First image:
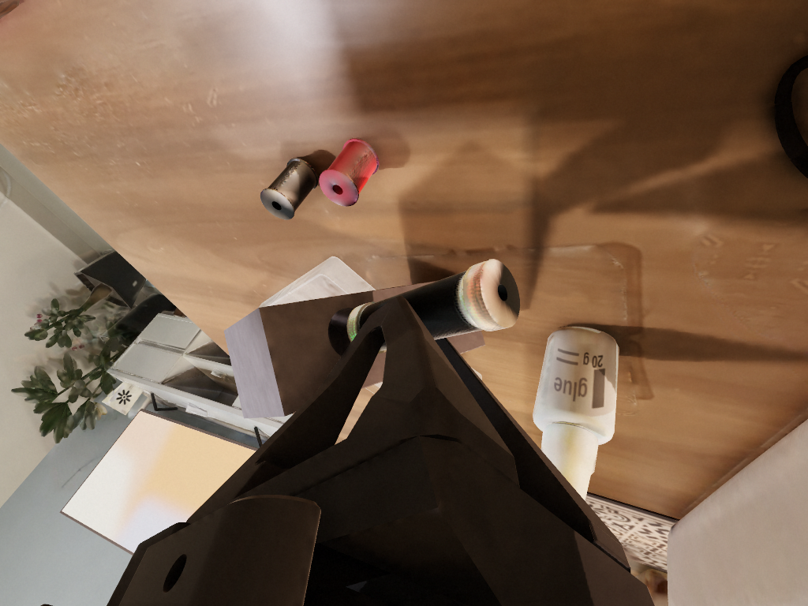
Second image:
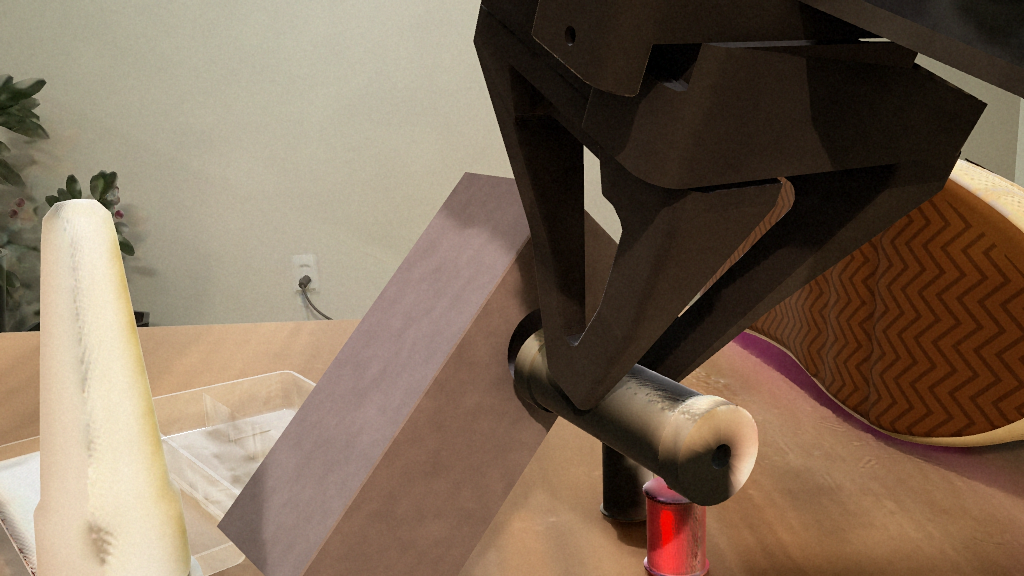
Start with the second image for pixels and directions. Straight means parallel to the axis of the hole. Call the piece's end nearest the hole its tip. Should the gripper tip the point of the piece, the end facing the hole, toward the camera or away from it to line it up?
Toward the camera
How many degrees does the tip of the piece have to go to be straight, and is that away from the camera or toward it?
3°, toward the camera
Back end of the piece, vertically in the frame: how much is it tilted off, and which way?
5°, down
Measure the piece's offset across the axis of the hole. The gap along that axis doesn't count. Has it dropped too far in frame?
Yes
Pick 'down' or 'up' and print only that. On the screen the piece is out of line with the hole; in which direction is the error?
down
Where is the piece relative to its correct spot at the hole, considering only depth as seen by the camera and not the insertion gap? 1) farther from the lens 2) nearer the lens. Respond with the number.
2
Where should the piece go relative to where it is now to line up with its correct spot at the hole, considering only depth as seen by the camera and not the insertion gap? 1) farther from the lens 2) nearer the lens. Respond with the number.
1
